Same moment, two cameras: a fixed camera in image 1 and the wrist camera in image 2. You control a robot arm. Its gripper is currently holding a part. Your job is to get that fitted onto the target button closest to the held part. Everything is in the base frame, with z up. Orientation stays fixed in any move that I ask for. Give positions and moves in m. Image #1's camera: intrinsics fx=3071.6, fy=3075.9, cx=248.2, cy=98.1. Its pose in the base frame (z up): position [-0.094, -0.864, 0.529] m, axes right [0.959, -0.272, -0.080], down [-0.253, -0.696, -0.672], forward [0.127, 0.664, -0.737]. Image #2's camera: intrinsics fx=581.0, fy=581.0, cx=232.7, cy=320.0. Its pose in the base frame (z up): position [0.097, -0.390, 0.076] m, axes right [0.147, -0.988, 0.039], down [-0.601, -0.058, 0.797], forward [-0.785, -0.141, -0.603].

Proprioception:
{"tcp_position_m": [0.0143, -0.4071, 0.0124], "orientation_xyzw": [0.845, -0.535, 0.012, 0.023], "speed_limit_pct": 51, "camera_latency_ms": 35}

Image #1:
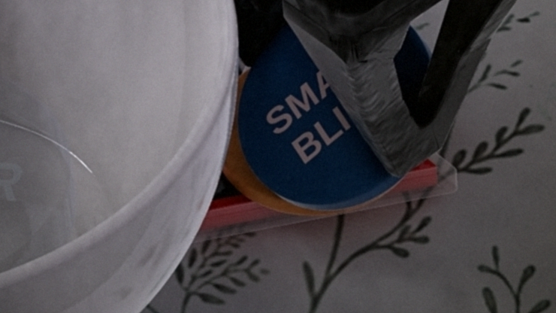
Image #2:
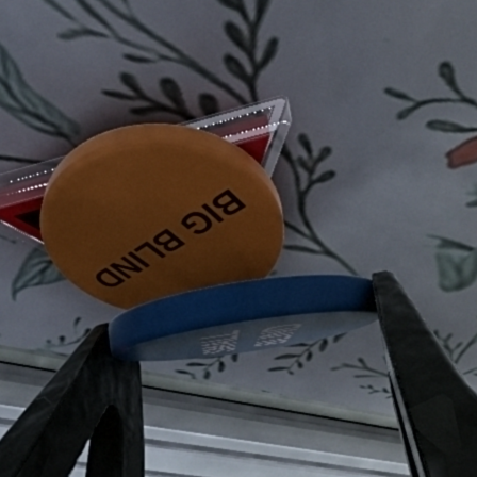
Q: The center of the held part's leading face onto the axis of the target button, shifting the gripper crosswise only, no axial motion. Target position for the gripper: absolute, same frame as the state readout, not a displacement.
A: [0.0111, -0.3923, 0.0124]
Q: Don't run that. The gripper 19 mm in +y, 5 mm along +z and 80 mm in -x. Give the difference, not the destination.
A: [-0.0800, 0.0190, 0.0050]
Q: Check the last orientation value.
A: [0.845, -0.535, 0.012, 0.023]
